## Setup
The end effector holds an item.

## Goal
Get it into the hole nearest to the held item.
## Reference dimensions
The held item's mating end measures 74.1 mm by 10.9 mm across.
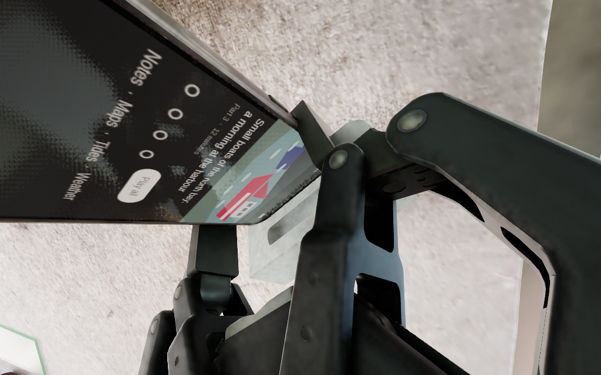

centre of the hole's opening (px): (304, 209)
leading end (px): (294, 189)

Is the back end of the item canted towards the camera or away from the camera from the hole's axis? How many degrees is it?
20.0° towards
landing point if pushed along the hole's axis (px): (311, 200)
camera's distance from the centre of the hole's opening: 14.5 cm
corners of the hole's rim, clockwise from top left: (266, 230), (344, 166), (353, 181), (268, 246)

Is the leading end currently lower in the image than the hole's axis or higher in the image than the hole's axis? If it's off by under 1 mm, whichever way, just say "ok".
higher

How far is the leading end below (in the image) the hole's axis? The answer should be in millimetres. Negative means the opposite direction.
-8

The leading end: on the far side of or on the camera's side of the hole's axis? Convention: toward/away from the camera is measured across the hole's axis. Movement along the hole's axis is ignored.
camera's side
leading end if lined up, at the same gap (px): (287, 199)
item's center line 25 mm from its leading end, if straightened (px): (264, 171)
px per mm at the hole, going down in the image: 1.4
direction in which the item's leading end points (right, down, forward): [0.53, 0.16, 0.83]
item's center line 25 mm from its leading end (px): (269, 182)

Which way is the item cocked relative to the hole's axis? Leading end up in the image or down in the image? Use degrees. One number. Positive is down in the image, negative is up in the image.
-10.1

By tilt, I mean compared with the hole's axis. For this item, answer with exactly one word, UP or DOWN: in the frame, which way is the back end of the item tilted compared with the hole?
DOWN
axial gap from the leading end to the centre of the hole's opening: 17 mm
